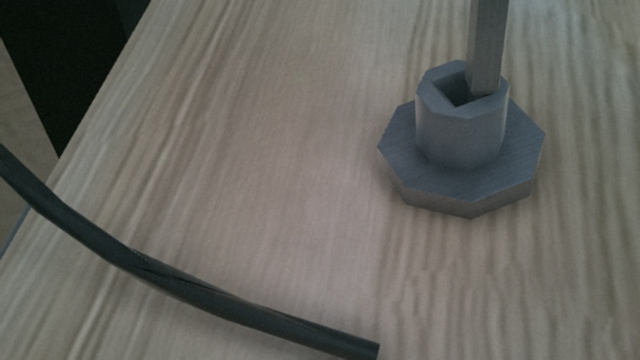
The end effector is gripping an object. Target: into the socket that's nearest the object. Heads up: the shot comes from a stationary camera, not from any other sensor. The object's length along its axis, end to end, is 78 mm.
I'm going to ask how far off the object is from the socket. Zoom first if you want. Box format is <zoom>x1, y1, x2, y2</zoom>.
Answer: <zoom>390, 0, 550, 160</zoom>
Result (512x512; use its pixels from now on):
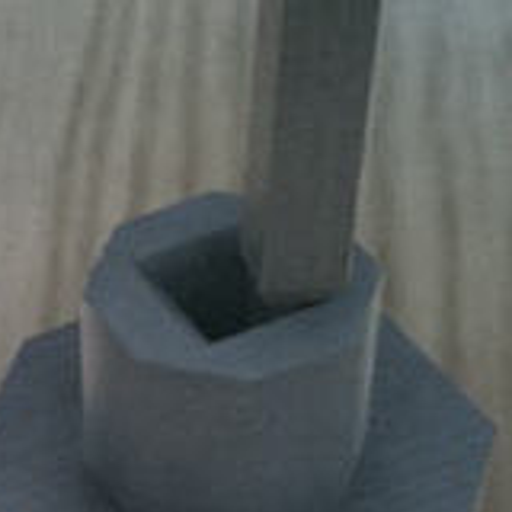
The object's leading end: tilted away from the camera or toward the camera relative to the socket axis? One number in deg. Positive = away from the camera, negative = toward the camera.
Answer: -7
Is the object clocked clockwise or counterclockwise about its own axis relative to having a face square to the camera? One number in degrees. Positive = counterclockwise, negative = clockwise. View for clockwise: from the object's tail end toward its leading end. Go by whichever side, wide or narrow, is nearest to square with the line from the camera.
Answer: 17
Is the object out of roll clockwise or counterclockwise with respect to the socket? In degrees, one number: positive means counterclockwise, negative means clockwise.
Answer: -17
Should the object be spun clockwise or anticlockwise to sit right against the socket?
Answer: anticlockwise
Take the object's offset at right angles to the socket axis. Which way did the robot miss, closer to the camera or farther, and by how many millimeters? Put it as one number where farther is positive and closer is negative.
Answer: -2 mm
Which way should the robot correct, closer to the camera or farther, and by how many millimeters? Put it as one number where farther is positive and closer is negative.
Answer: +2 mm
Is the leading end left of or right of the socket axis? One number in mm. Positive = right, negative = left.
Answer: 5
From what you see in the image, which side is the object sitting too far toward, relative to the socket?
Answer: The right
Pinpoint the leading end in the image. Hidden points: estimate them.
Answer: [291, 285]
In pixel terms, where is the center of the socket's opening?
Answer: [231, 279]
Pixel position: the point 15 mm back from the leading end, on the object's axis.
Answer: [306, 127]
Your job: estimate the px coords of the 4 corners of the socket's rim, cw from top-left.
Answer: [135, 263], [256, 219], [329, 295], [204, 342]
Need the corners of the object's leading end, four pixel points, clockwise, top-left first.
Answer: [239, 267], [321, 259], [344, 303], [259, 312]
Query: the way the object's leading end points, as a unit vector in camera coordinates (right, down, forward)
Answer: [0.07, 0.76, 0.64]
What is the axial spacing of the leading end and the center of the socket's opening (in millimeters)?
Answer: 1
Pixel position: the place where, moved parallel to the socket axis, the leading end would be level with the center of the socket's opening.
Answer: [290, 294]
